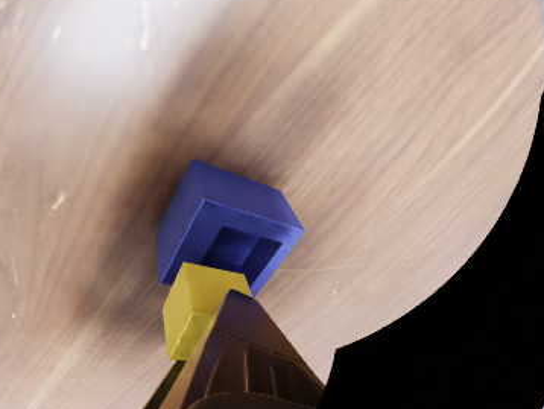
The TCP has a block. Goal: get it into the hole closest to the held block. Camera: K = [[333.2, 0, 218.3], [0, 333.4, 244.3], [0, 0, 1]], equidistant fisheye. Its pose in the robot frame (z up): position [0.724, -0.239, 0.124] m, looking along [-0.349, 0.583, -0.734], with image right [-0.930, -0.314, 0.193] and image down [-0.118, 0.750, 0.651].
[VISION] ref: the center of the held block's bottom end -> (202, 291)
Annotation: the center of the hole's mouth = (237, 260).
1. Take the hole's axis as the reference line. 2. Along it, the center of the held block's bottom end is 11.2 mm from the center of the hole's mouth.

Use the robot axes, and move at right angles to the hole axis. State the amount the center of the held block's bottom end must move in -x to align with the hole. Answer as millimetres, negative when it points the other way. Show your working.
Move right ≈ 16.3 mm, along [-0.87, -0.49, 0.00]
Move away from the camera ≈ 0.2 mm, along [-0.49, 0.87, 0.00]
x: 16.3 × -0.87 + 0.2 × -0.49 = -14.3 mm
=> 14.3
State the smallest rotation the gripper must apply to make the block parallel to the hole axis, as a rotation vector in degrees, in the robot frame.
[-4, -1, 0]
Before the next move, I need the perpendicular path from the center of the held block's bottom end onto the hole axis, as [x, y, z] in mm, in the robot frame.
[-14.3, -7.7, 0.0]
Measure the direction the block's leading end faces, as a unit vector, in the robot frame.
[-0.02, 0.07, -1.00]
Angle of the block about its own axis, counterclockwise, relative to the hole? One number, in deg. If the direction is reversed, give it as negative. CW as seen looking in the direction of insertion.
2
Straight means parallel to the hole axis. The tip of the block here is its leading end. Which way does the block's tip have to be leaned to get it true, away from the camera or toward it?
Toward
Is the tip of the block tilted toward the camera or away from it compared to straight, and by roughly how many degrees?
Away from the camera, 4°
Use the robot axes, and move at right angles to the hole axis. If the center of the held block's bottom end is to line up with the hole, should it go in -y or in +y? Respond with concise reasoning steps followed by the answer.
Move right ≈ 16.3 mm, along [-0.87, -0.49, 0.00]
Move away from the camera ≈ 0.2 mm, along [-0.49, 0.87, 0.00]
y: 16.3 × -0.49 + 0.2 × 0.87 = -7.8 mm
=> -y
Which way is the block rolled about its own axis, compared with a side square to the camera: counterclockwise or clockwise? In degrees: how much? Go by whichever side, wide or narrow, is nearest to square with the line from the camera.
31° clockwise
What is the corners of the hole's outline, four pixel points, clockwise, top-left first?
(222, 225), (283, 243), (249, 288), (191, 277)
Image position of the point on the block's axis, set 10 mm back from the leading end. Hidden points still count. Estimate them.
(206, 311)
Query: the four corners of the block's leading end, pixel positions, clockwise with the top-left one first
(182, 260), (244, 273), (218, 317), (161, 308)
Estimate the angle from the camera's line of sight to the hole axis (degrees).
46
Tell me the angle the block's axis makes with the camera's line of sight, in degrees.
46
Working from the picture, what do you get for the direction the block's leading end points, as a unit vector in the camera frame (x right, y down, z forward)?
[-0.19, -0.59, 0.78]
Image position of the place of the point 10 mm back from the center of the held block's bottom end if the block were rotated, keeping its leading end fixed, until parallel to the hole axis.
(206, 312)
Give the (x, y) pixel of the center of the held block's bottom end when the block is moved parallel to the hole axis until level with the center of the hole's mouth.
(198, 270)
